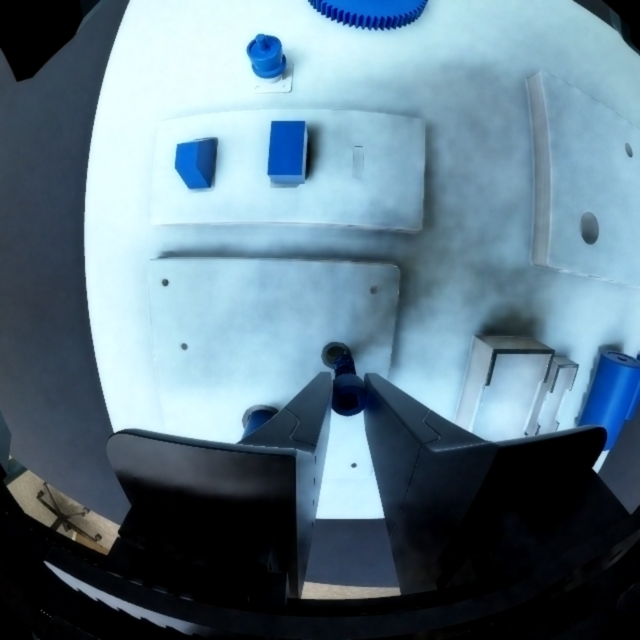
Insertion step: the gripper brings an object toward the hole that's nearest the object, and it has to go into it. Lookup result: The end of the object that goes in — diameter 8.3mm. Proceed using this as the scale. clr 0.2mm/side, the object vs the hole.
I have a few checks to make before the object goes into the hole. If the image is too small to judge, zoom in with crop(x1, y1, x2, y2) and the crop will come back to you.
crop(300, 330, 400, 430)
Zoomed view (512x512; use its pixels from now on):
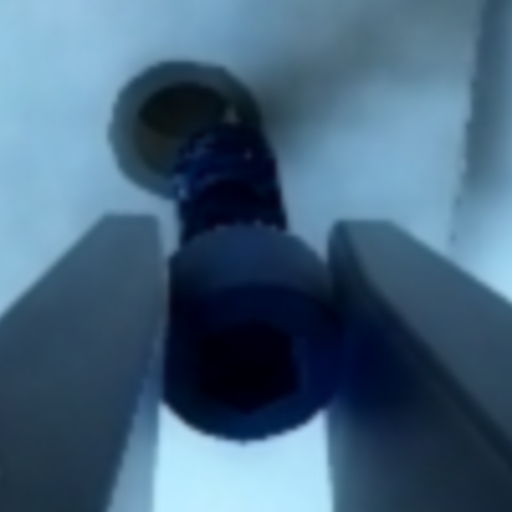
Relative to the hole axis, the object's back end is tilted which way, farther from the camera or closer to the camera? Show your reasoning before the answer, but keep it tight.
If it were straight, the object would be seen about 23° from end-on
It's seen about 28° from end-on
Its back end leans 28 - 23 = 5° farther from the camera, so its leading end points closer to the camera
Final answer: Farther
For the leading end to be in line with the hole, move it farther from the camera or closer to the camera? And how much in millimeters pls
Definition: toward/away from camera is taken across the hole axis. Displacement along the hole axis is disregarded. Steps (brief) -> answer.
Leading end at [224, 166], hole at [186, 132]
Gap along the axis ≈ 4.5 mm
Pushed straight in, it lands at [221, 145]
Its miss has a component of 18.3 px farther from the camera
Scale that way ≈ 11.11 px/mm
Offset = 18.3 / 11.11 = 1.6 mm
Final answer: 1.6 mm closer
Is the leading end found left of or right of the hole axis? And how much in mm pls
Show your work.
Leading end at [224, 166], hole at [186, 132]
Gap along the axis ≈ 4.5 mm
Pushed straight in, it lands at [221, 145]
Its miss has a component of 32.9 px right
Scale that way ≈ 11.98 px/mm
Offset = 32.9 / 11.98 = 2.7 mm
Final answer: 2.7 mm right
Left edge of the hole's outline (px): [133, 139]
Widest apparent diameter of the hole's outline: 106 px
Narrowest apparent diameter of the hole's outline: 98 px
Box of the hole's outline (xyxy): [133, 82, 238, 180]
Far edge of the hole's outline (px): [193, 180]
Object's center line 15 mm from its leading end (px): [237, 262]
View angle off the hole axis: 21°
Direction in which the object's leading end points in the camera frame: [0.01, -0.34, 0.94]
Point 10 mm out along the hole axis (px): [191, 179]
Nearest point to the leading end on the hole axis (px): [188, 152]
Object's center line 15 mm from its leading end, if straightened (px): [237, 245]
